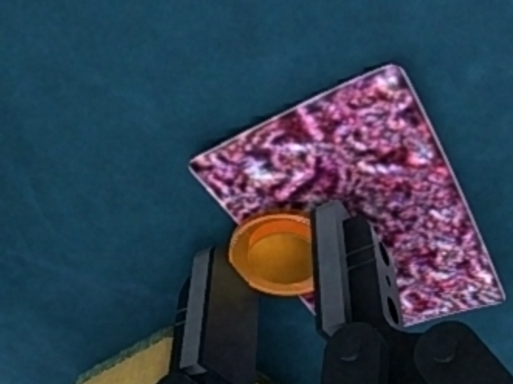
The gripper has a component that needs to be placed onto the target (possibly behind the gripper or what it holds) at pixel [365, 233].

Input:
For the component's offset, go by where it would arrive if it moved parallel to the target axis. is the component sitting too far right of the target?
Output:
no
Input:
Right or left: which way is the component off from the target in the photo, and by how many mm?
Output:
Left, 21 mm
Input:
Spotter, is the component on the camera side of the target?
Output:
No
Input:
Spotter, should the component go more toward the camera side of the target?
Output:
Yes
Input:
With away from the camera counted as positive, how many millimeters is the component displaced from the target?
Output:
3 mm
